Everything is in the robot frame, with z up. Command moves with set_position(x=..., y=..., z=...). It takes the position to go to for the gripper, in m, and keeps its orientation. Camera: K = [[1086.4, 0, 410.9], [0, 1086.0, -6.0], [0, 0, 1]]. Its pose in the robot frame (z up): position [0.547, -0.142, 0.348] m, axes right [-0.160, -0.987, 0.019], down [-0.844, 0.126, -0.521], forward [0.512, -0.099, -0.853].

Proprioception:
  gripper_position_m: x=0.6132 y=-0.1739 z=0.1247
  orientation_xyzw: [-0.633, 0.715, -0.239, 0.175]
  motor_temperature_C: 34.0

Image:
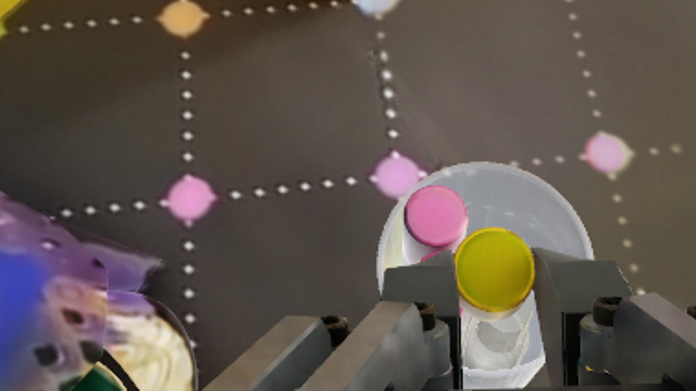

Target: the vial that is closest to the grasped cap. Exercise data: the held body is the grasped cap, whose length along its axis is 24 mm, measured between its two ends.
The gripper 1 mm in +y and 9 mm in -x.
set_position(x=0.6042, y=-0.1729, z=0.1247)

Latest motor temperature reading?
34.0 C
